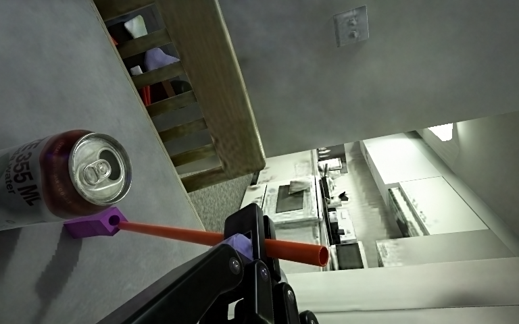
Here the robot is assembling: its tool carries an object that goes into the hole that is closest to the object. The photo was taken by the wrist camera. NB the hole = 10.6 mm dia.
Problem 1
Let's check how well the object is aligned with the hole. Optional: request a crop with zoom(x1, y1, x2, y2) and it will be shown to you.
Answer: zoom(70, 180, 170, 280)
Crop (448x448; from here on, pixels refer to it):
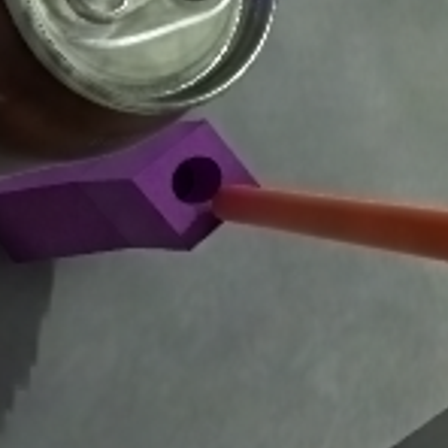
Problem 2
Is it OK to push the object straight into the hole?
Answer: No. Swing the object's back end 3 degrees up in the image and 5 degrees away from the camera, pivoting on its leading end. Move the object 5.0 mm up in the image and 5.9 mm towards the camera. Then guide it straight in.
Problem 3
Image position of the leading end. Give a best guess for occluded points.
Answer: (230, 202)
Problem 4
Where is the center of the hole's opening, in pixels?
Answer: (197, 180)
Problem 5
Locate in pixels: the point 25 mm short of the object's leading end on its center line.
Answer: (272, 209)
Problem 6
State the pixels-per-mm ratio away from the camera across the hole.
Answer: 4.7
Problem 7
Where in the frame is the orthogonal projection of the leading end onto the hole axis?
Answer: (205, 180)
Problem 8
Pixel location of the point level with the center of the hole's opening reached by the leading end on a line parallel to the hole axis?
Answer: (222, 202)
